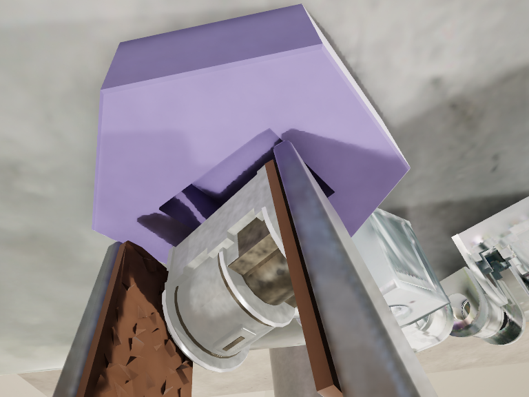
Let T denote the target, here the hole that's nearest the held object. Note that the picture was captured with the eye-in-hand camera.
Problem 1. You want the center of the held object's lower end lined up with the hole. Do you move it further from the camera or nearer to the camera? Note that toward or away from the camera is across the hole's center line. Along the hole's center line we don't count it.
nearer
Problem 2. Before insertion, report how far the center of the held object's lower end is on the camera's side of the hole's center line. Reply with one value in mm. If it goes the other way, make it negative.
-8.5
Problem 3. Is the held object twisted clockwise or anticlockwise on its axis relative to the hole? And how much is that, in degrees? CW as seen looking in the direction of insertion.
4° anticlockwise
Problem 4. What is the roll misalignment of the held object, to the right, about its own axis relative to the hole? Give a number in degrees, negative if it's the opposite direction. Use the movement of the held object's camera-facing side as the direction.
-4
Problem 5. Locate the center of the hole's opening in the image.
(248, 200)
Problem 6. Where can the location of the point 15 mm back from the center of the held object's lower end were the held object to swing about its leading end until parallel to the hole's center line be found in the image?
(257, 285)
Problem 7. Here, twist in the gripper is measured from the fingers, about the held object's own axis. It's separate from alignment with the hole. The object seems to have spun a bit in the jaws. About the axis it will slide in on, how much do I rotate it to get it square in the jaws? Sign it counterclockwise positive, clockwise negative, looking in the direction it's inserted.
-12°
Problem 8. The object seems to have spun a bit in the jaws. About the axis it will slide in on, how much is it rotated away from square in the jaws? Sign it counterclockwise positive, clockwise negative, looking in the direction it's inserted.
12°
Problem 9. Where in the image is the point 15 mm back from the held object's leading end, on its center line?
(257, 278)
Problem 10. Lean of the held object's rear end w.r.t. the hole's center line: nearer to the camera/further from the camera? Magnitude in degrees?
11° nearer
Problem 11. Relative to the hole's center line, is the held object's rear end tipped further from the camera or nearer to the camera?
nearer
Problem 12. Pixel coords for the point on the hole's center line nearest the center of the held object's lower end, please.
(250, 216)
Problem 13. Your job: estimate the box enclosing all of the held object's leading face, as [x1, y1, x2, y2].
[169, 163, 335, 293]
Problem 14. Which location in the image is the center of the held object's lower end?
(252, 236)
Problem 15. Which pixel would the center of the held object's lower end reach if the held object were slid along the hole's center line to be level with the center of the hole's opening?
(250, 221)
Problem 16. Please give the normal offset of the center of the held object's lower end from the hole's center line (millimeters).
8.5
